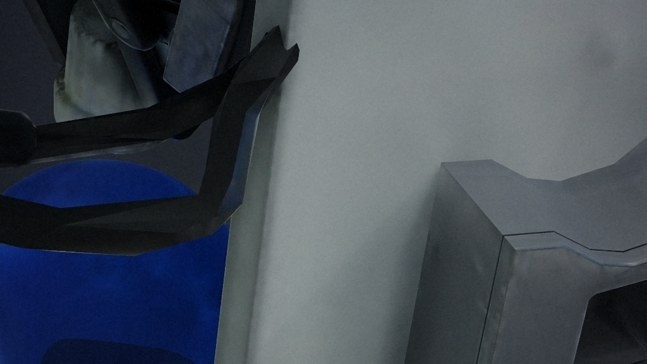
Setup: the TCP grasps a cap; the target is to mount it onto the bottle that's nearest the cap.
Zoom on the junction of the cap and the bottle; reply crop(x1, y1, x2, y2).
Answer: crop(0, 10, 260, 270)
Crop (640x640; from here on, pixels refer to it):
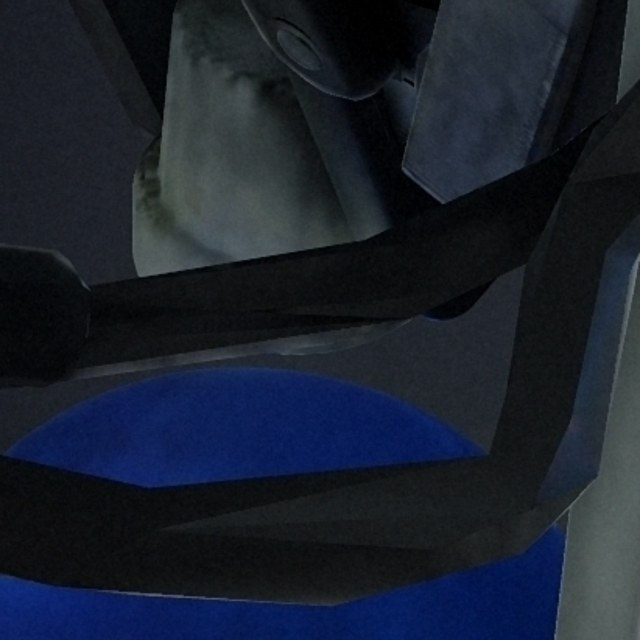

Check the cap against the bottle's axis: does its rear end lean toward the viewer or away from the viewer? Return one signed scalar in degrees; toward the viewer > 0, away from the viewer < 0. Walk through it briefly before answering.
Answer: If it were straight, the cap would be seen about 53° from end-on
It's seen about 49° from end-on
Its rear end leans 53 - 49 = 4° toward the viewer, so its lower end points away from the viewer
Answer: 4

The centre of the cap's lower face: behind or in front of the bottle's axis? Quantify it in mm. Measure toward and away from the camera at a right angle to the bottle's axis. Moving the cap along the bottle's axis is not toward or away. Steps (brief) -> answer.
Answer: Lower end at [289, 253], bottle at [259, 419]
Gap along the axis ≈ 15.0 mm
Pushed straight on, it lands at [280, 398]
Its miss has a component of 21.8 px away from the viewer
Scale that way ≈ 7.5 px/mm
Offset = 21.8 / 7.5 = 2.9 mm
Answer: 2.9 mm behind

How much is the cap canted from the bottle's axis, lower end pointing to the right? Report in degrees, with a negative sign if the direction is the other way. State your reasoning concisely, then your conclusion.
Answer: Lower end at [289, 253]
10 mm back along its center line: [293, 158]
If it were straight, that would be at [296, 153]
The difference has a component of 3.2 px to the left
At about 12.55 px/mm, that's 3.2 / 12.55 = 0.3 mm
Its rear end leans asin(0.3 / 10) = 2° that way, so its lower end points to the right
Answer: 2
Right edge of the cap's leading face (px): [446, 260]
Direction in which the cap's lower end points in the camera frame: [-0.08, 0.74, 0.67]
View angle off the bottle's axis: 52°
